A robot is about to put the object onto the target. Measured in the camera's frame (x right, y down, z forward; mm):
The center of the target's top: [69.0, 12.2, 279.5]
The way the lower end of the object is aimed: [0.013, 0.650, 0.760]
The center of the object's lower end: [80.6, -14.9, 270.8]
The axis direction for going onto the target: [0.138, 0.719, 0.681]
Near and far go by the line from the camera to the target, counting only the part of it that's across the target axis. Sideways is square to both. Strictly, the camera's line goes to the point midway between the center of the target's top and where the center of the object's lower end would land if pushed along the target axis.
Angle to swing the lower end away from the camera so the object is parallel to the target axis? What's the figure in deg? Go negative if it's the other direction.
-4

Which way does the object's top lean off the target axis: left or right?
Right

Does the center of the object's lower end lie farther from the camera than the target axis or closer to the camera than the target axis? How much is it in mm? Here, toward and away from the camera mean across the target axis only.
15 mm farther

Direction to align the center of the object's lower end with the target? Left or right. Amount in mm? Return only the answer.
12 mm left
